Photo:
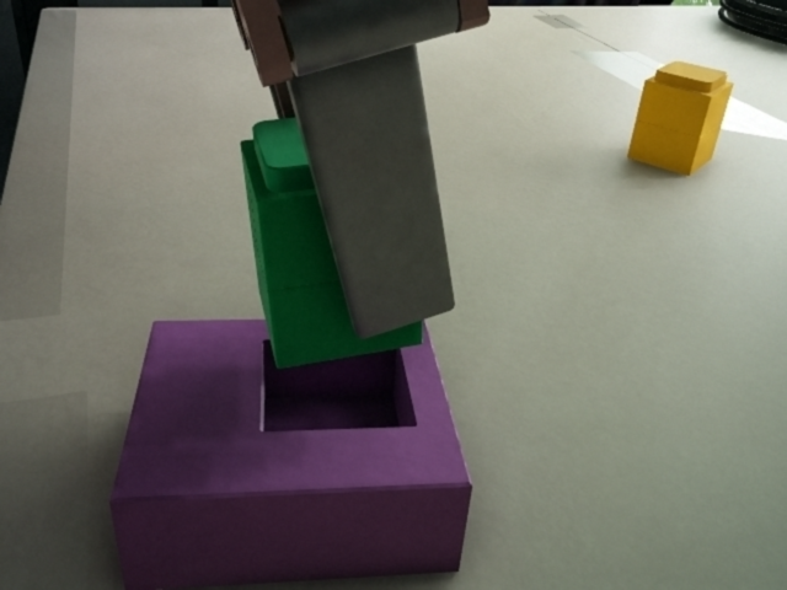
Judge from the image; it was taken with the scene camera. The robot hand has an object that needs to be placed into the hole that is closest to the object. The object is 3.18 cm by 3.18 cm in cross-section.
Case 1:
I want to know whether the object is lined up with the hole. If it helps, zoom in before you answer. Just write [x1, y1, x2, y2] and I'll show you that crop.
[190, 180, 470, 460]
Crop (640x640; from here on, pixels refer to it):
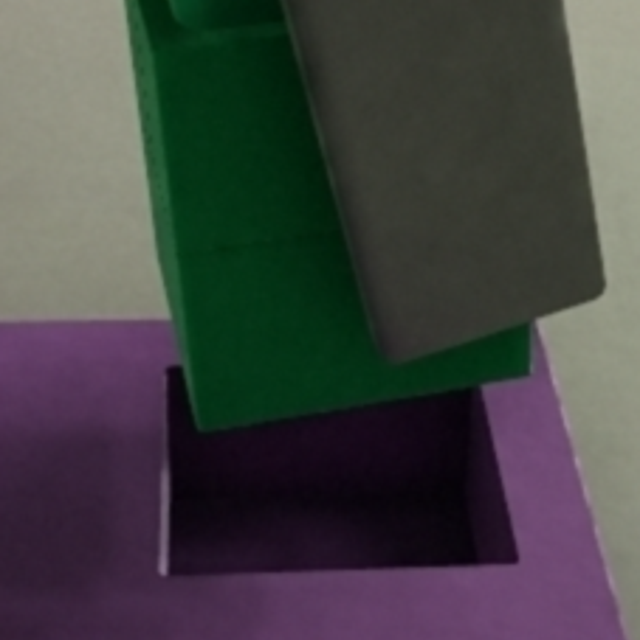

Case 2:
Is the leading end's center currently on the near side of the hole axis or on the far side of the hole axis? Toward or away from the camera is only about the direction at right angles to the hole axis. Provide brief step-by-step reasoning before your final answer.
Leading end at (335, 313), hole at (331, 458)
Gap along the axis ≈ 13.4 mm
Pushed straight in, it lands at (331, 420)
Its miss has a component of 38.2 px to the far side
Scale that way ≈ 5.96 px/mm
Offset = 38.2 / 5.96 = 6.4 mm
Answer: Far side

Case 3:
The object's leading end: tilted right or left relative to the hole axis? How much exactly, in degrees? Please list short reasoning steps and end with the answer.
Leading end at (335, 313)
10 mm back along its center line: (329, 227)
If it were straight, that would be at (338, 227)
The difference has a component of 8.4 px left
At about 10.36 px/mm, that's 8.4 / 10.36 = 0.8 mm
Its upper end leans asin(0.8 / 10) = 5° that way, so its leading end points right
Answer: Right, 5°

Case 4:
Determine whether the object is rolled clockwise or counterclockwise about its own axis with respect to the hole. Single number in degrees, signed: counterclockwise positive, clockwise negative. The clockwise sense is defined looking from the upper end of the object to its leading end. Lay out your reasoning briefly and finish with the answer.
Across its leading end, its midline runs from (175, 338) to (489, 288)
Matched to the hole, that would run from (174, 326) to (493, 300)
So it's rolled about 8° counterclockwise
Answer: 8

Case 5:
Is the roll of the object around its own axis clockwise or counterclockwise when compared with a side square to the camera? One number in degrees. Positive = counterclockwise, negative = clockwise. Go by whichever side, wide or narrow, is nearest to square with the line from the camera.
9
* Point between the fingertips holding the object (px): (424, 186)
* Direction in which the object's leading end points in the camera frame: [0.02, 0.84, 0.54]
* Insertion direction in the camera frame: [-0.06, 0.85, 0.53]
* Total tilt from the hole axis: 5°
